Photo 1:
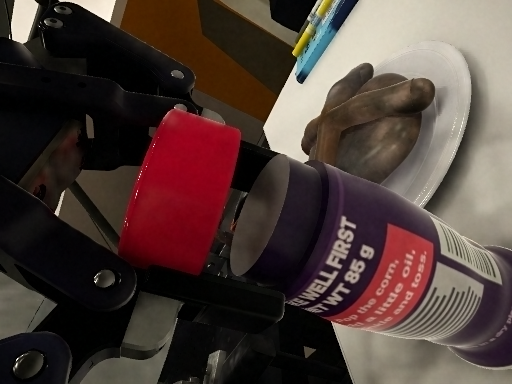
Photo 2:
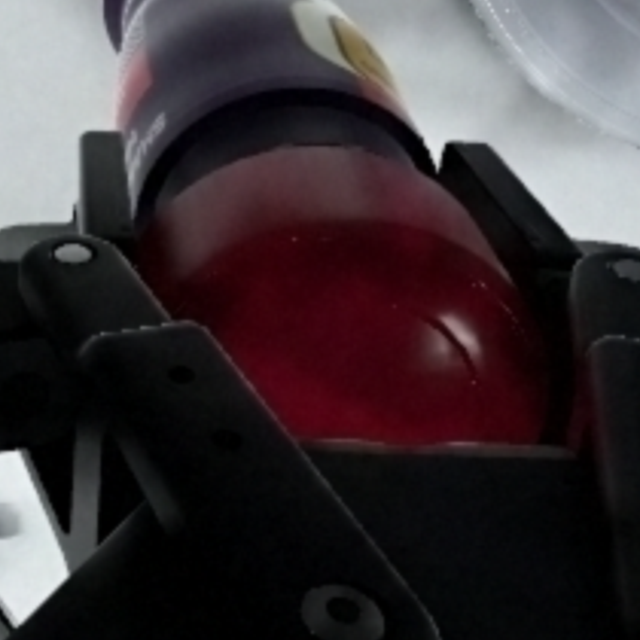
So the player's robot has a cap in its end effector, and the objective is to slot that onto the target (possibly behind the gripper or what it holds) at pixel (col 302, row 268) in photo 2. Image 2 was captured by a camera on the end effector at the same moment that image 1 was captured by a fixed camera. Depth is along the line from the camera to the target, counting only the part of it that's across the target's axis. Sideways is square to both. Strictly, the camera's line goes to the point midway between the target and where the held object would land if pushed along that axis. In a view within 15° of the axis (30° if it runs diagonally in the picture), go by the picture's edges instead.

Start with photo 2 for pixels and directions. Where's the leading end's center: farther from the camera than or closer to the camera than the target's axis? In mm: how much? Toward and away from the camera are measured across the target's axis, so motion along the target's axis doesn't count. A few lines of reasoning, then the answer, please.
Photo 2: leading end at (303, 317), target at (302, 268)
Photo 1: leading end at (213, 206), target at (256, 212)
Let g be the gap along the axis, d the offset away from photo 2's camera, and s the offset to the right in photo 2
s ≈ -2.1 mm
In photo 2 it looks 6.2 mm out along the axis: 0.6 g + 0.8 d + 0.01 s = 6.2
In photo 1 it looks 13.2 mm out along the axis: 0.96 g - 0.15 d + 0.24 s = 13.2
Solving: g = 13.9 mm, d = -2.6 mm
Final answer: Closer, 2.6 mm
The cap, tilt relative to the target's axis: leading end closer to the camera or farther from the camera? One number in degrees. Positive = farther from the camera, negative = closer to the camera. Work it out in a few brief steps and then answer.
If it were straight, the cap would be seen about 39° from end-on
It's seen about 34° from end-on
Its tail end leans 39 - 34 = 5° closer to the camera, so its leading end points farther from the camera
Final answer: 5
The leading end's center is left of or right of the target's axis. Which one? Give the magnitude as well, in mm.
Left, 2.1 mm
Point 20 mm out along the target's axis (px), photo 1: (199, 189)
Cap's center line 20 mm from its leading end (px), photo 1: (150, 187)
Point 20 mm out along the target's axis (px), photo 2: (333, 358)
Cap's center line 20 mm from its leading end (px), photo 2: (333, 411)
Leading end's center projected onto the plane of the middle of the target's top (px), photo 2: (283, 258)
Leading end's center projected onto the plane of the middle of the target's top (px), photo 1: (253, 222)
